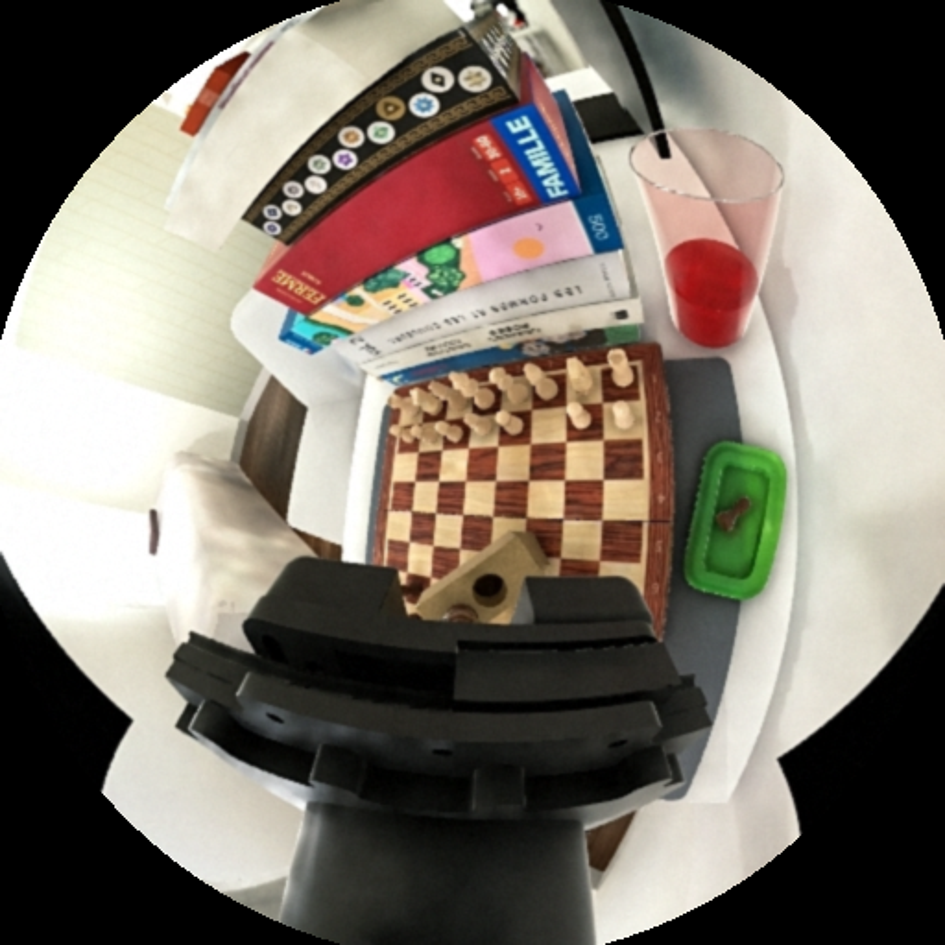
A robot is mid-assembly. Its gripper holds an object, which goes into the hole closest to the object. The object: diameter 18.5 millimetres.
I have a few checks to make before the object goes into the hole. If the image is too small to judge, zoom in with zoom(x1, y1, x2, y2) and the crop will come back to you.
zoom(360, 540, 550, 730)
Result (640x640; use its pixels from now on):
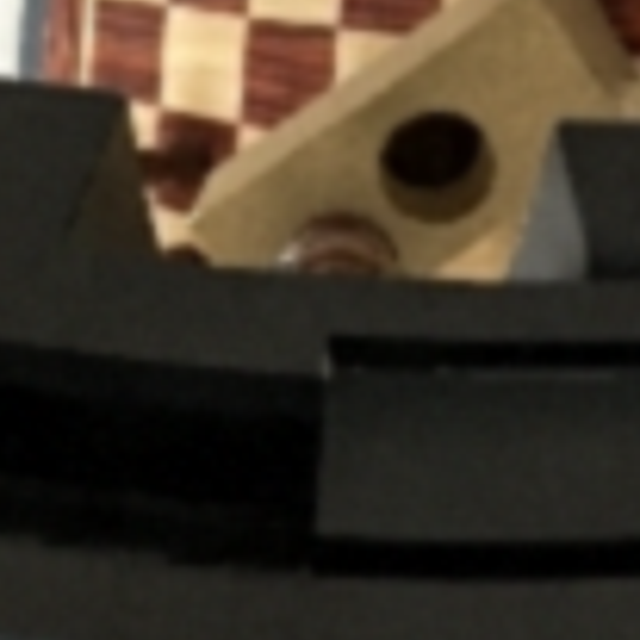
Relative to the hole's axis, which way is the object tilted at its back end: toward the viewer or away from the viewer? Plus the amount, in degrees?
Unclear from this view: somewhere between 38.0° toward and 14.0° away. I'd look again from closer, or from another side.
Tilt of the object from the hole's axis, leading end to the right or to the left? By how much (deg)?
Can't tell exactly from this view: somewhere between 14.0° left and 37.0° right. A closer look or another angle would help.
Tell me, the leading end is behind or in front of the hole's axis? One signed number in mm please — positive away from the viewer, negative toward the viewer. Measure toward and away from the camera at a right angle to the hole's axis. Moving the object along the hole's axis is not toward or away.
10.8
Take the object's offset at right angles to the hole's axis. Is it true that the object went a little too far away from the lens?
Yes
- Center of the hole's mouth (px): [437, 168]
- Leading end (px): [340, 263]
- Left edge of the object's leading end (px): [283, 268]
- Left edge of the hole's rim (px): [377, 175]
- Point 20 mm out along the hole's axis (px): [446, 201]
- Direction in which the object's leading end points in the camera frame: [-0.01, 0.11, 0.99]
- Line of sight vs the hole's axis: 15.1°
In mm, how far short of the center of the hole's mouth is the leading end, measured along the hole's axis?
Can't tell exactly at this size: roughly 0 to 19 mm. A closer look would settle it.
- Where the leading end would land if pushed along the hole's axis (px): [341, 240]
